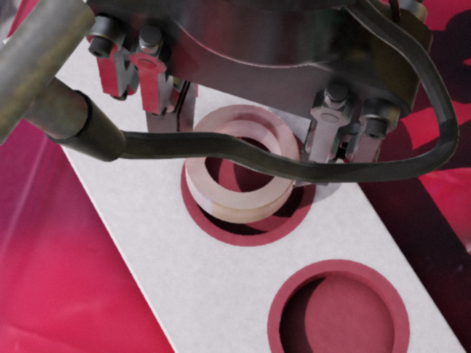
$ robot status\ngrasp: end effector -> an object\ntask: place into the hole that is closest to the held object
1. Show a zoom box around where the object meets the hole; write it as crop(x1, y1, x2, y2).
crop(150, 90, 400, 340)
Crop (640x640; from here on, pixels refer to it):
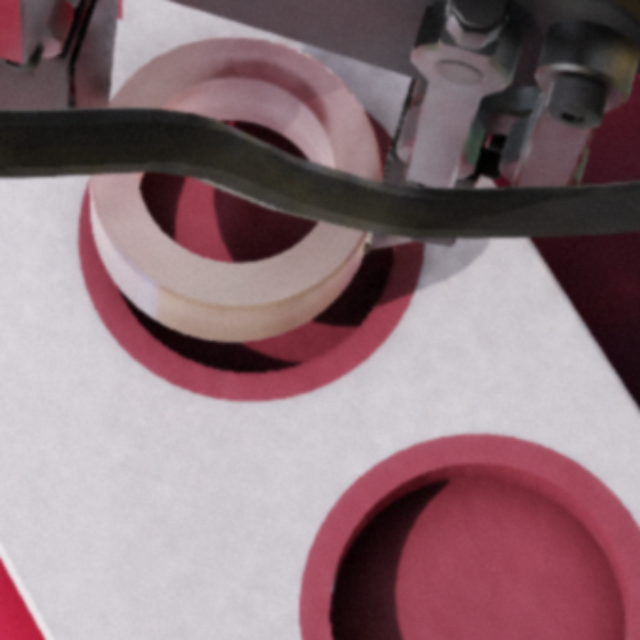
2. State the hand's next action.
Tilt the object's top 4° left, pivoting on its lower end. Shift the object 2.7 mm right and 2.3 mm to the near side. Then push it straight in.
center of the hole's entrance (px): (251, 232)
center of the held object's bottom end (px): (231, 208)
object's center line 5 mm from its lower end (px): (232, 196)
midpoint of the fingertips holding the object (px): (233, 194)
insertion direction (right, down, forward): [0.03, 0.30, 0.95]
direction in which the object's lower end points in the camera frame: [-0.04, 0.33, 0.94]
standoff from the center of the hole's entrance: 5.8 mm
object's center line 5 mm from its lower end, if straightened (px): (230, 197)
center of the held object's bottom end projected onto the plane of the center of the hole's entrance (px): (232, 219)
